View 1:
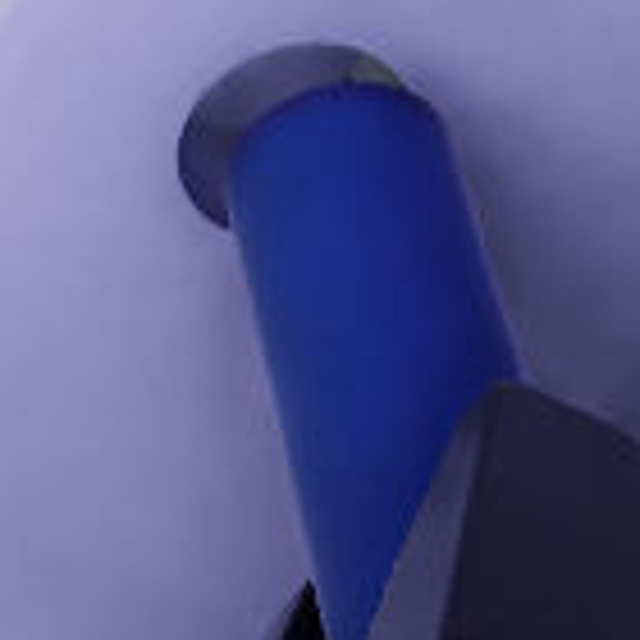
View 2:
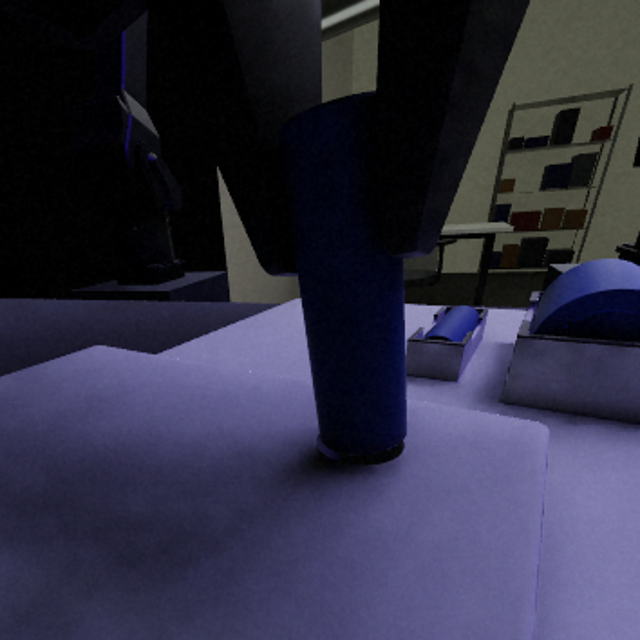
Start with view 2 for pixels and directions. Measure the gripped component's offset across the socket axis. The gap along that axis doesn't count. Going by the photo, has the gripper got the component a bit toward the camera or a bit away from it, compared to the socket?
A bit toward the camera, 2.0 mm.

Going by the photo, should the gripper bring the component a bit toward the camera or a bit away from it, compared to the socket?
A bit away from the camera, 2.0 mm.

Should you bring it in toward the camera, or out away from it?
Out away from it

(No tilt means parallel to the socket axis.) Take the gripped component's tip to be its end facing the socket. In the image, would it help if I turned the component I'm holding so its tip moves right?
No

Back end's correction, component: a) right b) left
a
